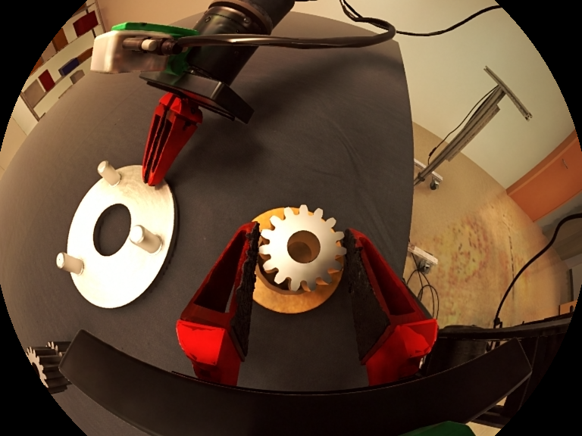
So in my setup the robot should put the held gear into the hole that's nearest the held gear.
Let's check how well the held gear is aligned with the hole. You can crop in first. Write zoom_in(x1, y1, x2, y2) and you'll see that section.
zoom_in(220, 200, 340, 320)
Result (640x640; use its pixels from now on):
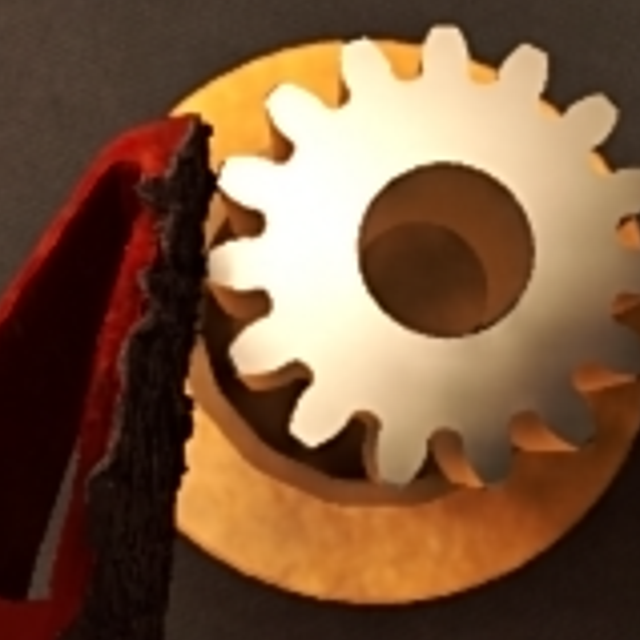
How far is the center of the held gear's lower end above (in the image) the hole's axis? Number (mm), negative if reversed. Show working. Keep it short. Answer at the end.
Bottom at (419, 289), hole at (377, 304)
Gap along the axis ≈ 14.0 mm
Pushed straight in, it lands at (403, 317)
Its miss has a component of 12.5 px toward the bottom of the picture
Scale that way ≈ 7.97 px/mm
Offset = 12.5 / 7.97 = 1.6 mm
So: -1.6
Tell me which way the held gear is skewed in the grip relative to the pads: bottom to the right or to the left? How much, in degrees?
Left, 2°
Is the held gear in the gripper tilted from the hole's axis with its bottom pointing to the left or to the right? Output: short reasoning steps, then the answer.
Bottom at (419, 289)
20 mm back along its center line: (439, 258)
If it were straight, that would be at (449, 237)
The difference has a component of 10.0 px to the left
At about 10.73 px/mm, that's 10.0 / 10.73 = 0.9 mm
Its tail end leans asin(0.9 / 20) = 3° that way, so its bottom points to the right
So: Right
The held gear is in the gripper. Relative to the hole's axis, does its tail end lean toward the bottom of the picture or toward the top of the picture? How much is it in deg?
Down, 6°
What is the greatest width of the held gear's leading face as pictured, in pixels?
380 px
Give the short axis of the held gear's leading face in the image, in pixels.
371 px
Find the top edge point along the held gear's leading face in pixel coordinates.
(418, 105)
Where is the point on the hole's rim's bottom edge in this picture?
(377, 483)
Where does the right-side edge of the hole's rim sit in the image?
(552, 306)
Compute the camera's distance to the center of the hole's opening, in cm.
13.4 cm
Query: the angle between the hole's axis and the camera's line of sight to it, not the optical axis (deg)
14°
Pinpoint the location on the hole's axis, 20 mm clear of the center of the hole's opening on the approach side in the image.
(397, 261)
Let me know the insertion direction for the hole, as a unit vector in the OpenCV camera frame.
[-0.10, 0.41, 0.91]
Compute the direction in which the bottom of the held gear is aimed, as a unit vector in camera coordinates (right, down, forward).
[-0.06, 0.31, 0.95]
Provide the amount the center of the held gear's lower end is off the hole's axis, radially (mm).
3.5 mm
